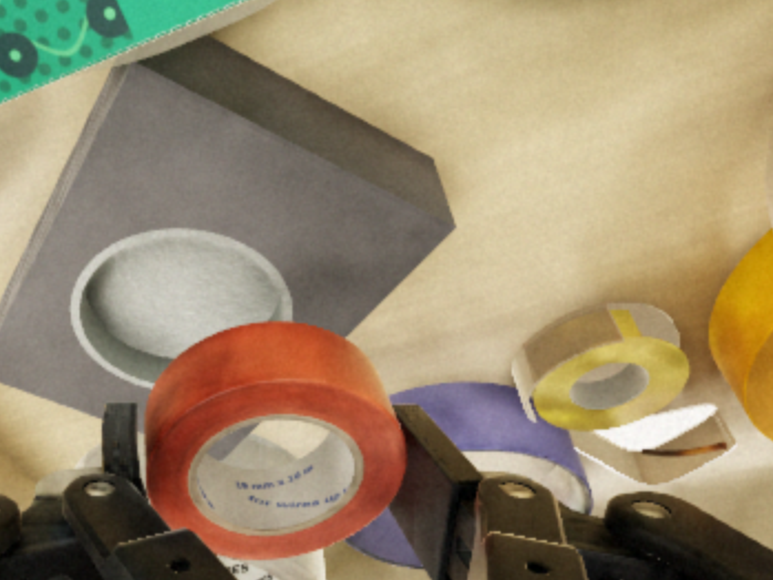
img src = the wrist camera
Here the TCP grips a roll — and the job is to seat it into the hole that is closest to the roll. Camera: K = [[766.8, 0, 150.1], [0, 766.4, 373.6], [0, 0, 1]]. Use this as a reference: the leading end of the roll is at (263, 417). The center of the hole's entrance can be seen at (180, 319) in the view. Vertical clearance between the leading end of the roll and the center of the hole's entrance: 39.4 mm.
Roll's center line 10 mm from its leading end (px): (269, 449)
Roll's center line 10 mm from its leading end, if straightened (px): (264, 453)
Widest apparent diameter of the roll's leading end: 241 px
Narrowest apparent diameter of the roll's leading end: 175 px
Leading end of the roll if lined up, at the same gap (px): (174, 435)

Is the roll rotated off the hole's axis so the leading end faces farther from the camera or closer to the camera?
Farther

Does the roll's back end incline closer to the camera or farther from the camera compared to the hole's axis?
Closer
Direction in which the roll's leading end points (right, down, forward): [-0.01, -0.63, 0.78]

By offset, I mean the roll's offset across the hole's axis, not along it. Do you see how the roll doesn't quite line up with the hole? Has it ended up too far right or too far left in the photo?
It's ended up too far right.
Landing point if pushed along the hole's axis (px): (257, 300)
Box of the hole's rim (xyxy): [80, 236, 283, 386]
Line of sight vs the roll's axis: 43°

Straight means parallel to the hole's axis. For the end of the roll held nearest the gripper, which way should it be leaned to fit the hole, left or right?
left

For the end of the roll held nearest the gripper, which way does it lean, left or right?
right

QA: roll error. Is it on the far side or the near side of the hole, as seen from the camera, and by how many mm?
Near side, 7 mm

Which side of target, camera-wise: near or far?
Near.
